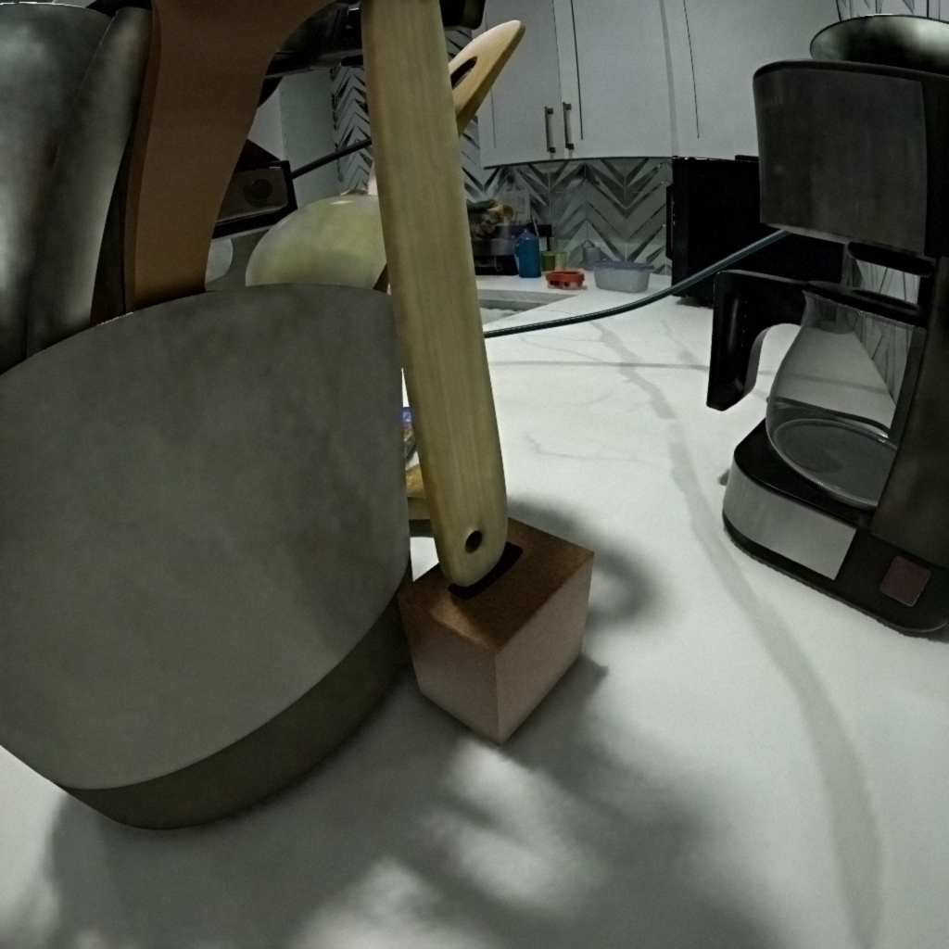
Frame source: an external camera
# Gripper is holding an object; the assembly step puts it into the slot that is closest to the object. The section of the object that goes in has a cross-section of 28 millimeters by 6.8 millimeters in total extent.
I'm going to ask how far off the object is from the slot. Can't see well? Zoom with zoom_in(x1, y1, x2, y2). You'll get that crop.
zoom_in(240, 320, 680, 760)
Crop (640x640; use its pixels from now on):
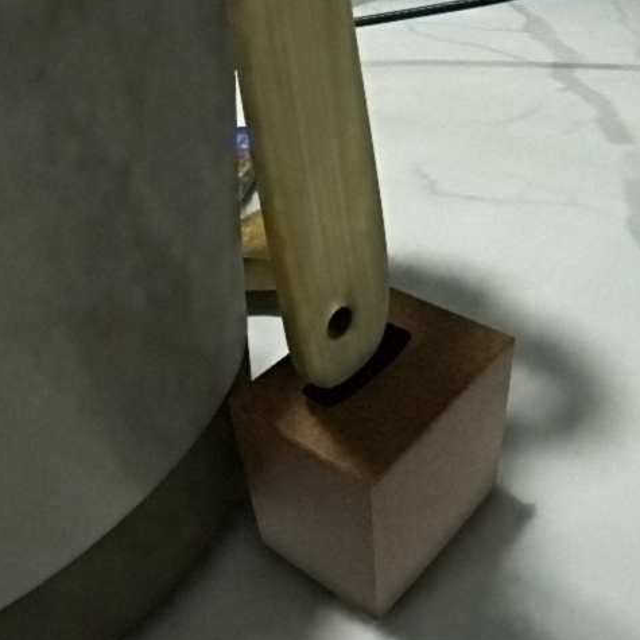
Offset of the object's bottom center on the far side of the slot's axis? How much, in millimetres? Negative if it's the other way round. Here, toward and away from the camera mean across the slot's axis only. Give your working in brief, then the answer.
Bottom at (348, 368), slot at (361, 363)
Gap along the axis ≈ 0.2 mm
Pushed straight in, it lands at (348, 369)
Its miss has a component of 5.0 px to the near side
Scale that way ≈ 2.88 px/mm
Offset = 5.0 / 2.88 = 1.7 mm
=> -1.7
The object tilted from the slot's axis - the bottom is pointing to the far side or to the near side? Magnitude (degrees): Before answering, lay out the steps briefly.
If it were straight, the object would be seen about 48° from end-on
It's seen about 45° from end-on
Its rear end leans 48 - 45 = 3° to the near side, so its bottom points to the far side
=> 3 deg to the far side
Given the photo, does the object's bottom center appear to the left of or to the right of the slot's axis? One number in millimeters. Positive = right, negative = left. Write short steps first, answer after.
Bottom at (348, 368), slot at (361, 363)
Gap along the axis ≈ 0.2 mm
Pushed straight in, it lands at (348, 369)
Its miss has a component of 14.0 px left
Scale that way ≈ 4.36 px/mm
Offset = 14.0 / 4.36 = 3.2 mm
=> -3.2
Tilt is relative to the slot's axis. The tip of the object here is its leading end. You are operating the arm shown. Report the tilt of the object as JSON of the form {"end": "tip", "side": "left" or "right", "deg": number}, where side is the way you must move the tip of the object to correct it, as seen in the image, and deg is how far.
{"end": "tip", "side": "left", "deg": 2}
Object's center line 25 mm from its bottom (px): (337, 283)
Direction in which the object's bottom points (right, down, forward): [0.09, 0.83, 0.54]
